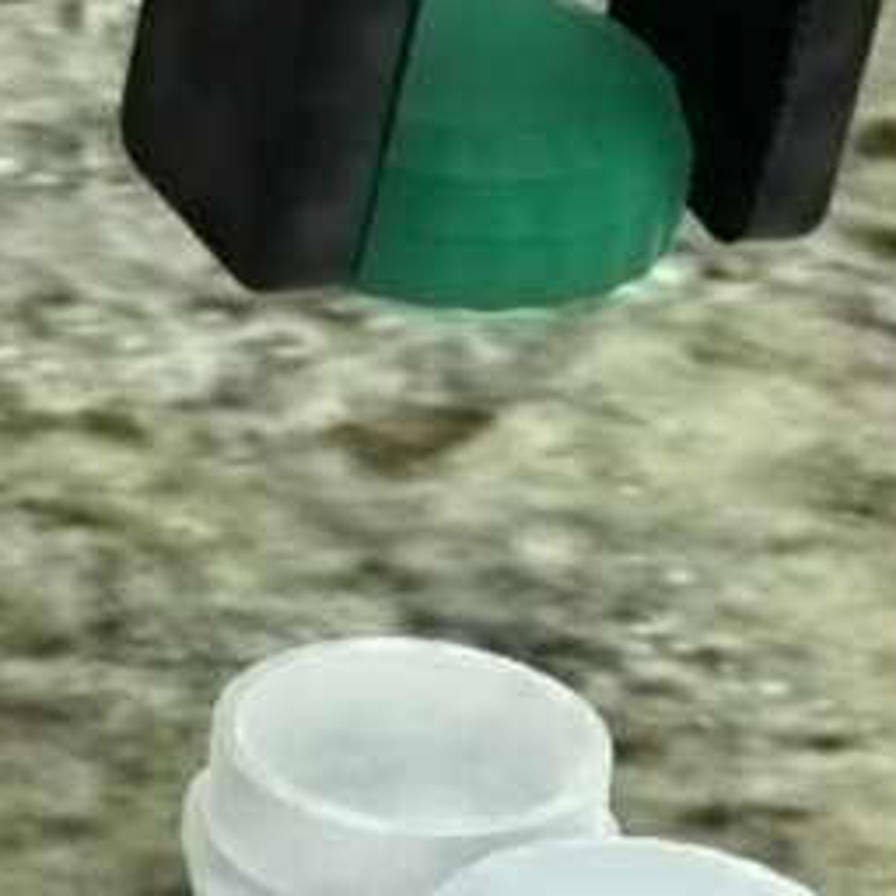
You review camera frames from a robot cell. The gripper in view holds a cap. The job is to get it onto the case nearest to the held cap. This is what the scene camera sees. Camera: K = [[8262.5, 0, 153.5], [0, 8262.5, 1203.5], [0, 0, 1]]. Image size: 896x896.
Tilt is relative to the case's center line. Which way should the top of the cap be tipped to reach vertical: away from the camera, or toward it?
away
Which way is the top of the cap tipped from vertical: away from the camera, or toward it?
toward
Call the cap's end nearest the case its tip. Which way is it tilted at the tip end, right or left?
left
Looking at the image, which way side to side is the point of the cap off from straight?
Left
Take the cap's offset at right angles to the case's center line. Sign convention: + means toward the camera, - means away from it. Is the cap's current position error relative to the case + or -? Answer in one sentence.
The error is -.
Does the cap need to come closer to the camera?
Yes.
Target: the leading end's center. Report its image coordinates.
(438, 193)
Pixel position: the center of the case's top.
(414, 732)
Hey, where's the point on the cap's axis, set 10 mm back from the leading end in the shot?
(458, 56)
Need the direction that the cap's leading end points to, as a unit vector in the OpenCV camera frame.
[-0.11, 0.81, 0.57]
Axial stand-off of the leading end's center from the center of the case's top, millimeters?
37.7 mm
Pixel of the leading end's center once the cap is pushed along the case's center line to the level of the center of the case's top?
(383, 699)
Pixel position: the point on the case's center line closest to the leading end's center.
(470, 223)
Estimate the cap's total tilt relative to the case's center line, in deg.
3°
